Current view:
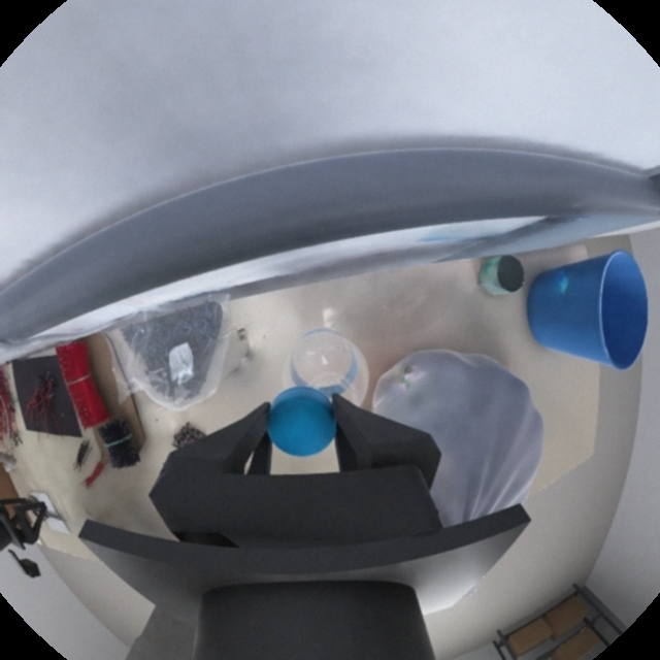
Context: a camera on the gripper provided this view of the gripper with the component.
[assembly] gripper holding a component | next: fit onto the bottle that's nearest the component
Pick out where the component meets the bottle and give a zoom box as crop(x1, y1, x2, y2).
crop(230, 330, 400, 500)
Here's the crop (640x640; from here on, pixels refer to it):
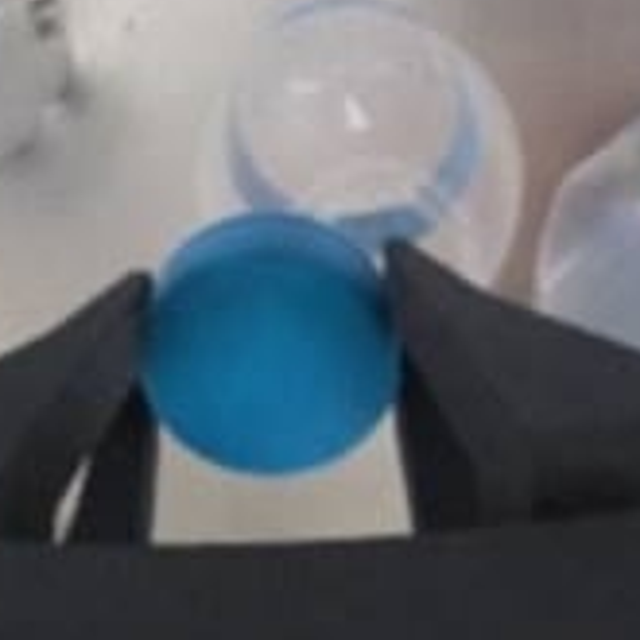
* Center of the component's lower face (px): (271, 323)
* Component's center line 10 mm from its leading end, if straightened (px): (268, 350)
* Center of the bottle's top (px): (382, 288)
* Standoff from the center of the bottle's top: 3.7 mm

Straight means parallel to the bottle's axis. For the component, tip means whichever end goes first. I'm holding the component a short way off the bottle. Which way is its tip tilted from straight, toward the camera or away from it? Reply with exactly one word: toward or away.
toward

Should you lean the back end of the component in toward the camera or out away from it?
toward

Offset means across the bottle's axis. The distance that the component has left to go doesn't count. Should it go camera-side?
Yes.

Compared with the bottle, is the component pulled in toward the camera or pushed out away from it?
Pushed out
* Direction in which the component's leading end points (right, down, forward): [-0.06, -0.16, 0.99]
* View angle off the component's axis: 26°
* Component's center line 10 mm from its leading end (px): (269, 358)
